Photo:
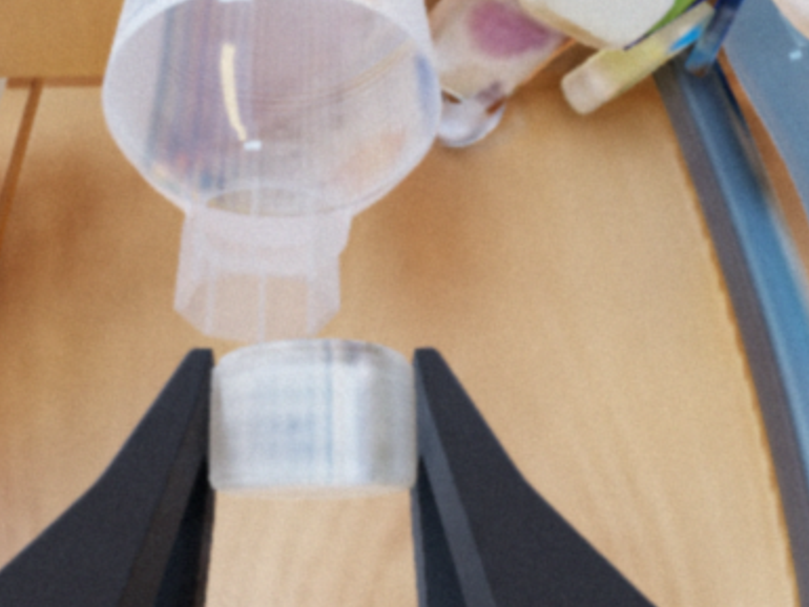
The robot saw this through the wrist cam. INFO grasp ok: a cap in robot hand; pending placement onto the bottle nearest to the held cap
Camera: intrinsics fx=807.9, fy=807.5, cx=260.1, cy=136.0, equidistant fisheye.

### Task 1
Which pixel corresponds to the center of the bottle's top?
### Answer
[256, 310]

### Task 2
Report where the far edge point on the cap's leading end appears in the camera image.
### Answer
[309, 381]

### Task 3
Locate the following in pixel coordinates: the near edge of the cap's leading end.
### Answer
[317, 336]

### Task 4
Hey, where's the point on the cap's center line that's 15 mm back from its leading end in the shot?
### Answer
[313, 463]

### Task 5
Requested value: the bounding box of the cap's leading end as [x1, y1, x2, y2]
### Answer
[218, 336, 406, 381]

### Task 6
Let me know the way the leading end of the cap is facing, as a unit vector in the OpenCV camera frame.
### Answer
[0.01, -0.87, 0.50]

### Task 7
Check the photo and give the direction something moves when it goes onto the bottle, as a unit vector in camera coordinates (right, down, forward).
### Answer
[0.04, -0.76, 0.65]

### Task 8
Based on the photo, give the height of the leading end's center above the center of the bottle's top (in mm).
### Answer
6.5 mm

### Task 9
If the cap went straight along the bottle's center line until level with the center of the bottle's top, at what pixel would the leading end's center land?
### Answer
[312, 321]

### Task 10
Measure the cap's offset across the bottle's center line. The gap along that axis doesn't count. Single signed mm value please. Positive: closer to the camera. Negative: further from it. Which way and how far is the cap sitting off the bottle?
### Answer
-3.3

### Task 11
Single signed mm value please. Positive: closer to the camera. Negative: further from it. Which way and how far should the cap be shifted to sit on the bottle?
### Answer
3.3

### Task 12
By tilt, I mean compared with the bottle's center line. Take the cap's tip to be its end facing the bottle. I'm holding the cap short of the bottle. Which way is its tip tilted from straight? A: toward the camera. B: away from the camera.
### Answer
A

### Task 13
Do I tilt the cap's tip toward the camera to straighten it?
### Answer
No.

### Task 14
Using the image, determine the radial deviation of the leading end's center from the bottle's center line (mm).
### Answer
9.0 mm

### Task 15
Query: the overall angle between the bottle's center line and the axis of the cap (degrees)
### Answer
11 degrees
